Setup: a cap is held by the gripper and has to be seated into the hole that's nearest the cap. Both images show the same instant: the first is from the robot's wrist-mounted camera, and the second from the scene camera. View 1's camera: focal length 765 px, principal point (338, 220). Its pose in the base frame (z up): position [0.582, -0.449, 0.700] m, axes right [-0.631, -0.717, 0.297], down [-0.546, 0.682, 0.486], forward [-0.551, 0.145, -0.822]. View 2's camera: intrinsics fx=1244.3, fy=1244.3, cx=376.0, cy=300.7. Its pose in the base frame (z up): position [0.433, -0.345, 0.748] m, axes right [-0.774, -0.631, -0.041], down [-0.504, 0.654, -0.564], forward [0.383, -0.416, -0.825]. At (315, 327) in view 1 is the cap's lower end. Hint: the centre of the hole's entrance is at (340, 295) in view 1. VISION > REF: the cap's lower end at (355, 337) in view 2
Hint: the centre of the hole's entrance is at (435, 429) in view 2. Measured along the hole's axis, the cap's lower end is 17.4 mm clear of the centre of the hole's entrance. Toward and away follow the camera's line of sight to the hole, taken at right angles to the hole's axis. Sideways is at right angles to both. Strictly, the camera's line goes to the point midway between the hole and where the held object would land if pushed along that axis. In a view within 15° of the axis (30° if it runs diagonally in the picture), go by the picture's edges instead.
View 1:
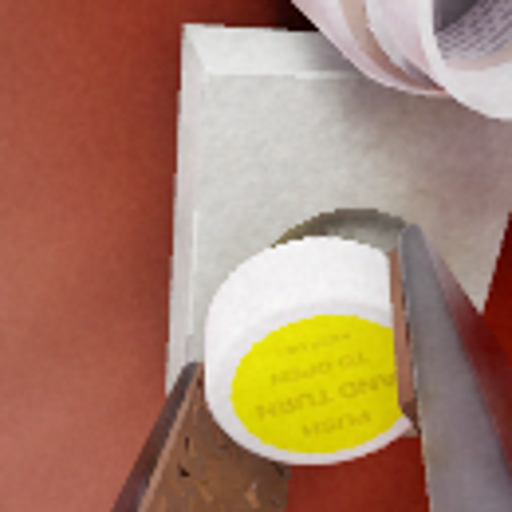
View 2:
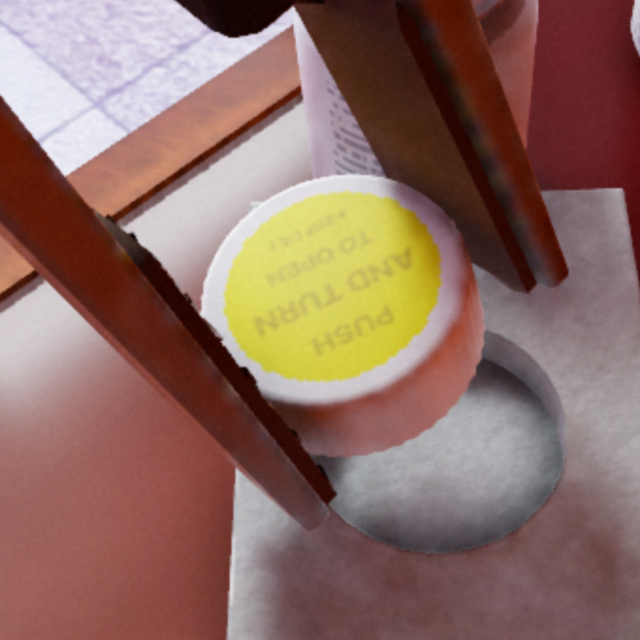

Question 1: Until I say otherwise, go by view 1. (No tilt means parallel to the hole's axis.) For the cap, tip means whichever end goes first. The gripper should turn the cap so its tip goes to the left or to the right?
So the tip goes to the left.
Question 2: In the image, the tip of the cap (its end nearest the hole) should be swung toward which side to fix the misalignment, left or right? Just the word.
left
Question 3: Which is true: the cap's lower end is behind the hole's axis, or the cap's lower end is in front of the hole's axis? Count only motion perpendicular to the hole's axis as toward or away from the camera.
In front
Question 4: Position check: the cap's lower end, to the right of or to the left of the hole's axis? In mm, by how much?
Left, 6.9 mm
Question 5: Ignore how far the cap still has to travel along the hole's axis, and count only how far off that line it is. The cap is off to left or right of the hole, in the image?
Left
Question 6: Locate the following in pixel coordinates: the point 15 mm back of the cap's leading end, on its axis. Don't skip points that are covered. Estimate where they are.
(325, 388)
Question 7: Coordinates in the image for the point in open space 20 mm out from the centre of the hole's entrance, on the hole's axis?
(374, 358)
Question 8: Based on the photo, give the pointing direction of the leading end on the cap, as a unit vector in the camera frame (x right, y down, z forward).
[-0.13, -0.53, 0.84]
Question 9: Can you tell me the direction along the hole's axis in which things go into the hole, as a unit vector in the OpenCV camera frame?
[-0.30, -0.49, 0.82]
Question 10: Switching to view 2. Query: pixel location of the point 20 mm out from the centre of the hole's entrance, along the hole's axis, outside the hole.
(434, 360)
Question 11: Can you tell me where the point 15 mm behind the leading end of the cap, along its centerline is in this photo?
(330, 282)
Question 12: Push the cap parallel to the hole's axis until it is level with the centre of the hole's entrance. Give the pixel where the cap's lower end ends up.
(361, 397)
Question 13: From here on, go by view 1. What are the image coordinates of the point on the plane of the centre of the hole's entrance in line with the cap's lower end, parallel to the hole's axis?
(290, 273)
